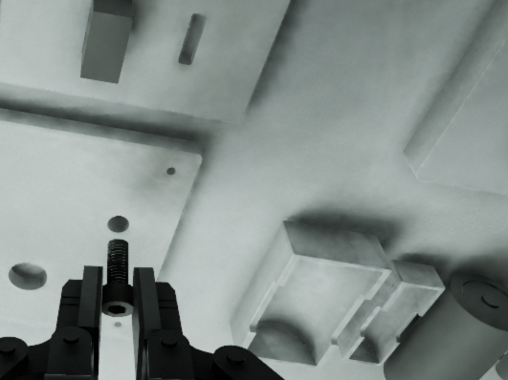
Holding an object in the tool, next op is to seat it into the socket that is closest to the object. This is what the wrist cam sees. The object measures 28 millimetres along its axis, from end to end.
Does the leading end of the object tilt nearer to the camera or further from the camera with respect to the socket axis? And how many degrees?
nearer, 14.3°

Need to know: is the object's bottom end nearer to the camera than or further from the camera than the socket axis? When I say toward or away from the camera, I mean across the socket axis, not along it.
nearer

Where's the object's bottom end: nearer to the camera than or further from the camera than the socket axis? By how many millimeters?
nearer, 4.8 mm

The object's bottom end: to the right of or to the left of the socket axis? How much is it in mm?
left, 0.3 mm

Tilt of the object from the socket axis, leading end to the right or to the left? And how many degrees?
right, 1.5°

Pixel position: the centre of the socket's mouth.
[118, 224]

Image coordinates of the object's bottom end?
[118, 243]

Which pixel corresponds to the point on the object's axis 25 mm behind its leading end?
[117, 302]

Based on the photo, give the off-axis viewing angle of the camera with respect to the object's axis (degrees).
56.8°

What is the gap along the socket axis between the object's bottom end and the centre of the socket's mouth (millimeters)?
16.7 mm

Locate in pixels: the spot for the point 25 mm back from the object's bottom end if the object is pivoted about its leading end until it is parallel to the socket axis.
[119, 292]

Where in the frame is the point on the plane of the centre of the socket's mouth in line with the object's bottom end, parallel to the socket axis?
[117, 215]
